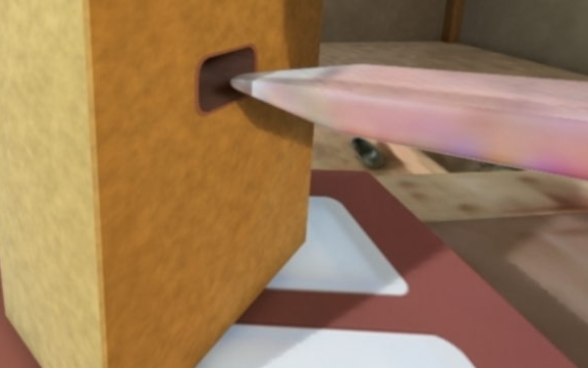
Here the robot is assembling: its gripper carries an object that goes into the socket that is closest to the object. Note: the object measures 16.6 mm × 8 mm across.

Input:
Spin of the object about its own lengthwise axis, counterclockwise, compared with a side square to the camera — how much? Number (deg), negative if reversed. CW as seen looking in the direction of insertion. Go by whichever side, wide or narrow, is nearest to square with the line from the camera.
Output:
19
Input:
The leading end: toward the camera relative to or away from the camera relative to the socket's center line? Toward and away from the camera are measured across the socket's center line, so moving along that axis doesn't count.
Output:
toward
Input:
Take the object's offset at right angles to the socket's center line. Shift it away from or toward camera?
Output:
Away
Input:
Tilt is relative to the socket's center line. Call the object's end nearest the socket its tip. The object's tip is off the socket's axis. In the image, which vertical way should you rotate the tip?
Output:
Up
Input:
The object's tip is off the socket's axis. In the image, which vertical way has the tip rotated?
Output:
Down
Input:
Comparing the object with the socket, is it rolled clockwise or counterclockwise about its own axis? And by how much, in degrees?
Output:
2° counterclockwise
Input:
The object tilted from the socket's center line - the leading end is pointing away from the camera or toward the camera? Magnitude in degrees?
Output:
2° toward
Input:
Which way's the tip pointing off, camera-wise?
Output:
Toward the camera.
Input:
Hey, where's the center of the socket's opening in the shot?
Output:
(229, 77)
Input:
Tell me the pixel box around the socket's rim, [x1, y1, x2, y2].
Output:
[198, 46, 255, 112]
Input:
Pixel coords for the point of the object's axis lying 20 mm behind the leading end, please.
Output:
(338, 94)
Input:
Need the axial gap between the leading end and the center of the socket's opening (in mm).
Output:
2.7
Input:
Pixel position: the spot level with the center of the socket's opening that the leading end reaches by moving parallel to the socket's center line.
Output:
(222, 77)
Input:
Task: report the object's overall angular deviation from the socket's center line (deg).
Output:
6
